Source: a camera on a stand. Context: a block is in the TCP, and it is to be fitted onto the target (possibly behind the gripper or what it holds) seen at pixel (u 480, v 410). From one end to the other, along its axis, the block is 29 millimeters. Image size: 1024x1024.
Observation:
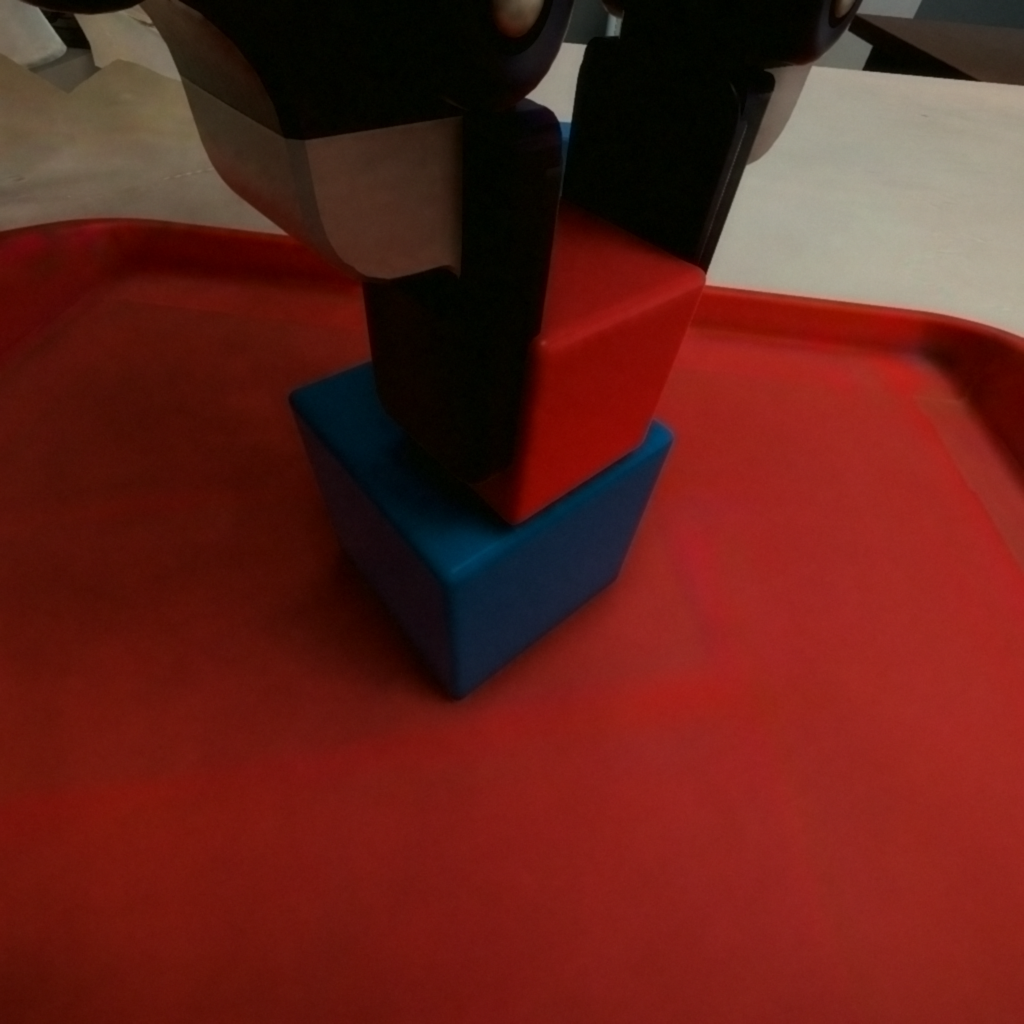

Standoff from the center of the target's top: 3 mm
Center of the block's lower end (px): (520, 431)
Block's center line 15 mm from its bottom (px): (531, 352)
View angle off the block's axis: 48°
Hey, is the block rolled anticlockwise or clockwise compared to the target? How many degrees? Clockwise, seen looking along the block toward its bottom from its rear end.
Anticlockwise, 1°
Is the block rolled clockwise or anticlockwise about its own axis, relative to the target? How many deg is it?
Anticlockwise, 1°
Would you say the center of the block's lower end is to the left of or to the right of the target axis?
Right
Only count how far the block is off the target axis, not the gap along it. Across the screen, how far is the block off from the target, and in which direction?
7 mm to the right
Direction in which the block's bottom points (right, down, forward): [-0.09, 0.63, 0.77]
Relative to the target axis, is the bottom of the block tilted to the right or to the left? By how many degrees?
Left, 2°
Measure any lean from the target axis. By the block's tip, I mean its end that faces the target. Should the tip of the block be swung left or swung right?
It should be swung right.
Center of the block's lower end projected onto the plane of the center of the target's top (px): (518, 443)
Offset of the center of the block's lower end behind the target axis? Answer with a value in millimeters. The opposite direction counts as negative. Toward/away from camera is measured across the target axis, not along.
-8
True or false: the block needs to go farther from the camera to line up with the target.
True
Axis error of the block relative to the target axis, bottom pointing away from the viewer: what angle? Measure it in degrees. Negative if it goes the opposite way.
0
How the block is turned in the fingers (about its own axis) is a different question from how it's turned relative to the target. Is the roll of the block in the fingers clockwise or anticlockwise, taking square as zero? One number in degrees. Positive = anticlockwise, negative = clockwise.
-1
